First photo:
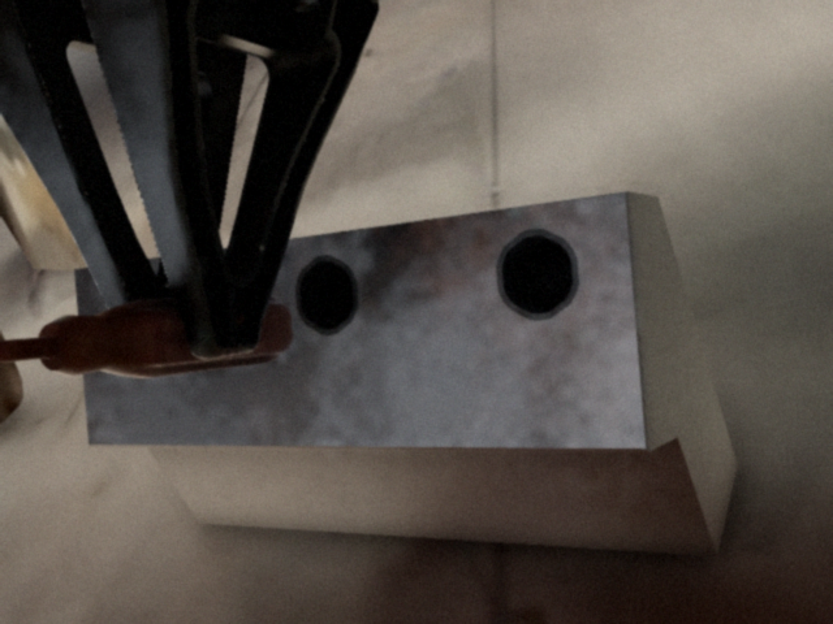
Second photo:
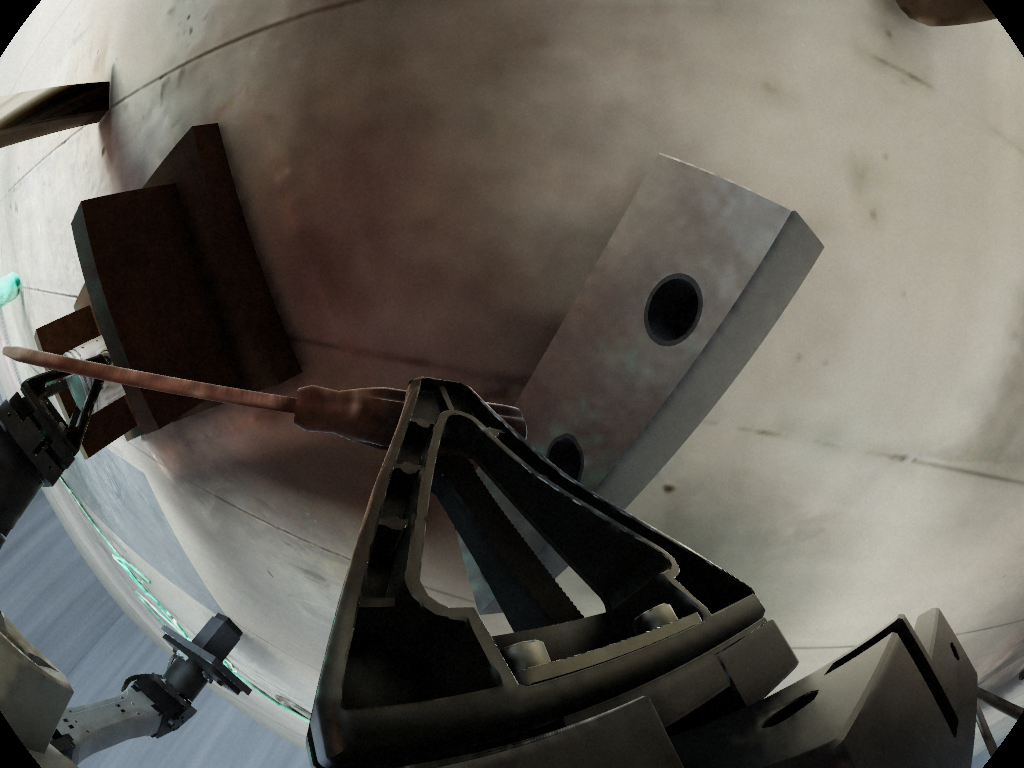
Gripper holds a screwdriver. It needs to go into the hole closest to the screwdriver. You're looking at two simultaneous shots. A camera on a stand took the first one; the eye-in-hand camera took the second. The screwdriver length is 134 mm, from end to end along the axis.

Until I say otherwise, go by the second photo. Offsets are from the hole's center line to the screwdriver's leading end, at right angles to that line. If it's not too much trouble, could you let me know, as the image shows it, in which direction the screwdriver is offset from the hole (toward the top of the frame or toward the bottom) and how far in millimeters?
Toward the top of the frame, 6.9 mm
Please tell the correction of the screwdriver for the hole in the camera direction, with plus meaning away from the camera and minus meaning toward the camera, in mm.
-1.8 mm
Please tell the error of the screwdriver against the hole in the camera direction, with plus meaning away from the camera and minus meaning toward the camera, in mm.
+1.8 mm
